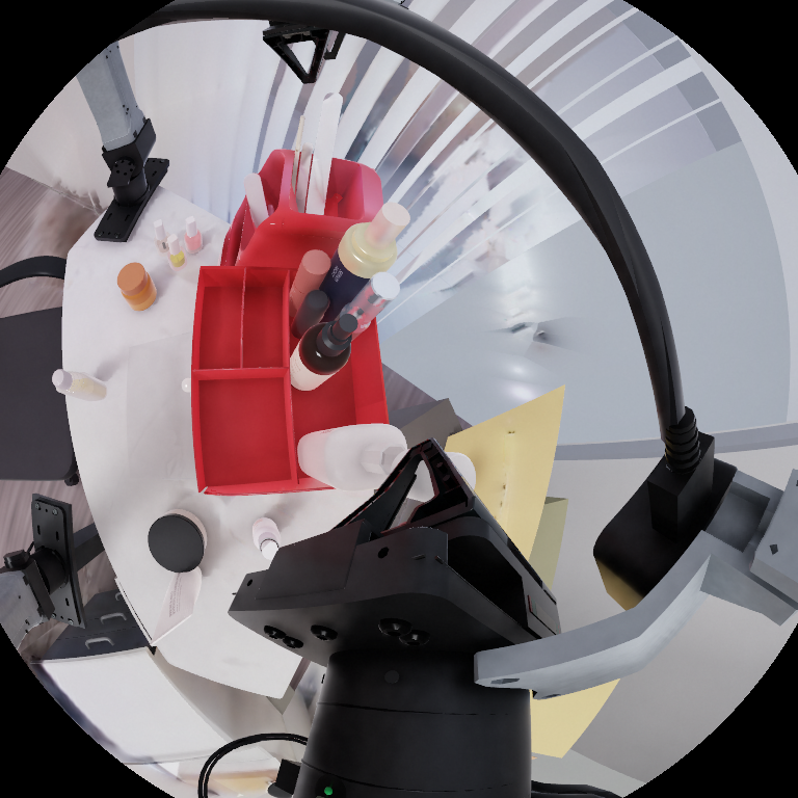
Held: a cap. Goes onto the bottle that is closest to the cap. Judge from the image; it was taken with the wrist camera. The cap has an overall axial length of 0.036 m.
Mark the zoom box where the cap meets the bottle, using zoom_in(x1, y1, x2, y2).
zoom_in(330, 430, 440, 540)
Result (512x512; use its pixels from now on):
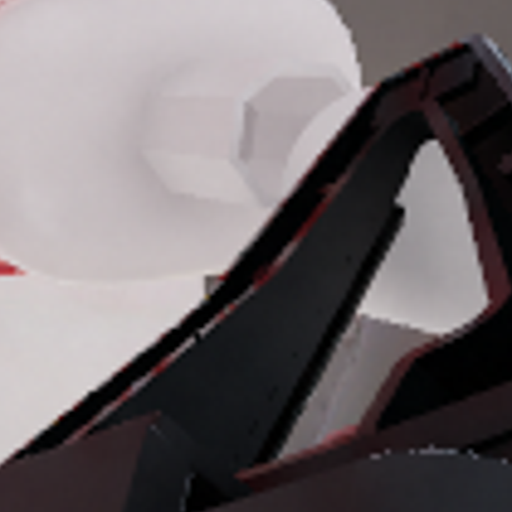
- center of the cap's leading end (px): (377, 200)
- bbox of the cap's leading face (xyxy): [279, 87, 466, 312]
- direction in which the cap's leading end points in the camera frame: [-0.55, 0.09, 0.83]
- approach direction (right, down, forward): [-0.46, 0.13, 0.88]
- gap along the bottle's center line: 22 mm
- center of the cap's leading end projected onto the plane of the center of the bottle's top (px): (291, 187)
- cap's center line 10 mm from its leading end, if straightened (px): (423, 206)
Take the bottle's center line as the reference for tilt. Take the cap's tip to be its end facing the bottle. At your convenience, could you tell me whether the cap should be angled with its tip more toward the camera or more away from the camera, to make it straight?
Away
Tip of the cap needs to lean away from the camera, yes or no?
Yes
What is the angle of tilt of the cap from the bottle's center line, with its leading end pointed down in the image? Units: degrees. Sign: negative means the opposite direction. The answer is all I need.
-1
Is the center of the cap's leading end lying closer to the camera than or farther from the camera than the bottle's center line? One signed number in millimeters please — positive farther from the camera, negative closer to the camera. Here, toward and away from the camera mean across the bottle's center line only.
-1
